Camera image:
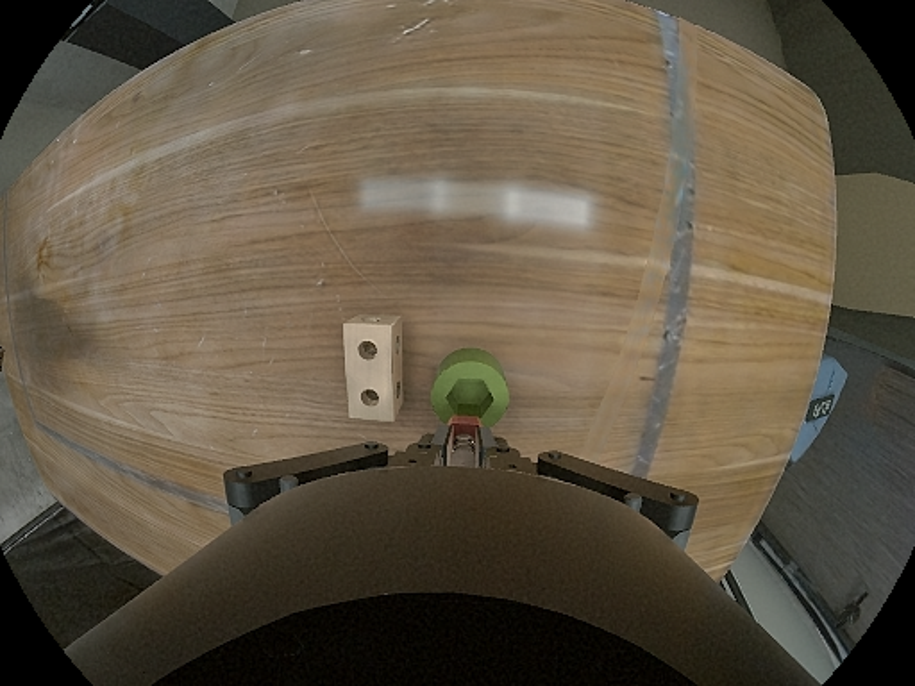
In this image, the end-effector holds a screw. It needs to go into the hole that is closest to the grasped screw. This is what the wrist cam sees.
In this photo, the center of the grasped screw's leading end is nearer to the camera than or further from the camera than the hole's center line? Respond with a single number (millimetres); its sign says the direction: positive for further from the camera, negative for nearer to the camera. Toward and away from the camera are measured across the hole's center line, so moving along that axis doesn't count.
11
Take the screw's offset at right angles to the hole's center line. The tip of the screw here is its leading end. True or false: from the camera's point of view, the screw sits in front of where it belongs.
False
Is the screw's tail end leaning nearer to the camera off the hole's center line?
Yes
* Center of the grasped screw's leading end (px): (464, 435)
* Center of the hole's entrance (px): (469, 398)
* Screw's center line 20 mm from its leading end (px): (463, 450)
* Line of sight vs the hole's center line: 24 deg
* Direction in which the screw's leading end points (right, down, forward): [0.04, -0.13, 0.99]
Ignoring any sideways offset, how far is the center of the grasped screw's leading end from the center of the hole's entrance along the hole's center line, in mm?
Unclear at this size: roughly 11 to 32 mm. A closer look would help.
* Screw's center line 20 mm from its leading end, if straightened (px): (463, 455)
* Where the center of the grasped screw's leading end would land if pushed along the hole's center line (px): (465, 416)
